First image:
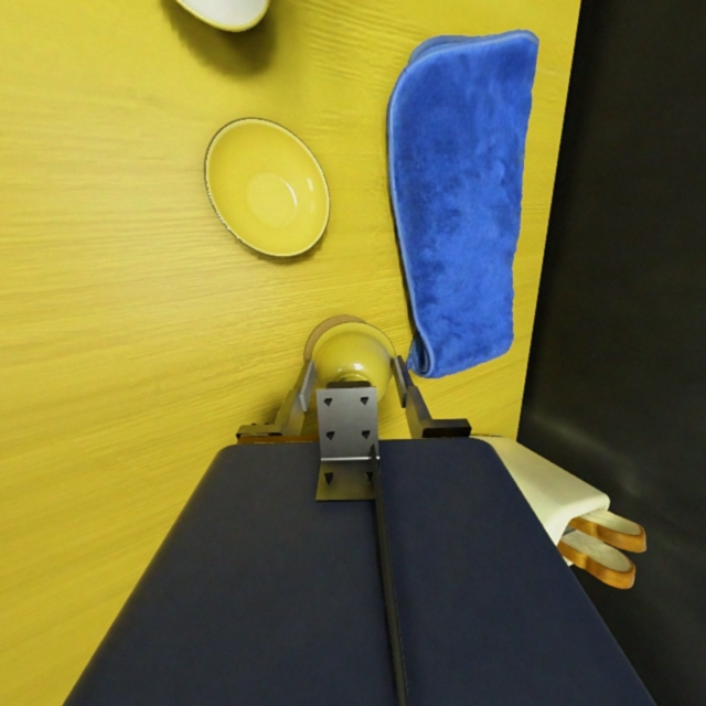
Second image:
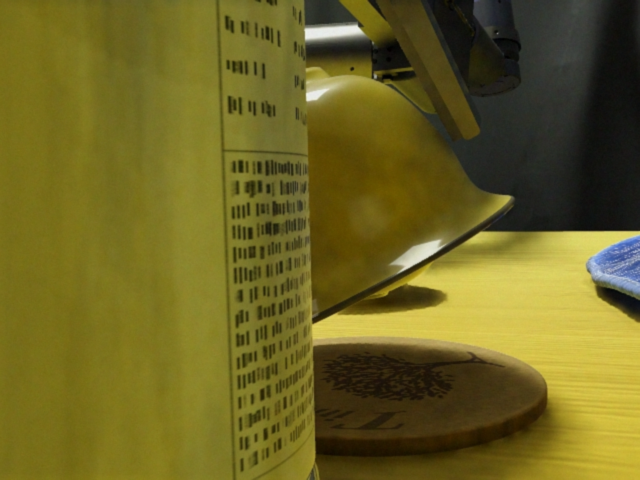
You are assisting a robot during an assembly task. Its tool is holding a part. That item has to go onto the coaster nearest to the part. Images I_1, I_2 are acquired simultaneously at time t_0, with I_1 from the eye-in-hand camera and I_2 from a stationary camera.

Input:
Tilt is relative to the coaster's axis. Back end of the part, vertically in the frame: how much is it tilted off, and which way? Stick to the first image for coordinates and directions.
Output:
8°, down
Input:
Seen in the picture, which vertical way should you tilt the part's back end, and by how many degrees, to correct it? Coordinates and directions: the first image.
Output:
Up, 8°
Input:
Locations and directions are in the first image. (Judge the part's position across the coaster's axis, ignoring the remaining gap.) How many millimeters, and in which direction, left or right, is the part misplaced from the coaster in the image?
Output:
1 mm, left
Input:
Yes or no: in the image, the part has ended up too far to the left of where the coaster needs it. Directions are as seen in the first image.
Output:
Yes
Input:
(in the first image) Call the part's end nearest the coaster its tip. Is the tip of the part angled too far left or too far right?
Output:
Too far right
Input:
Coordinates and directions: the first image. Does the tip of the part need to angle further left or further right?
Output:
Further left
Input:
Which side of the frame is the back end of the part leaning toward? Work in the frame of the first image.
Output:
Left
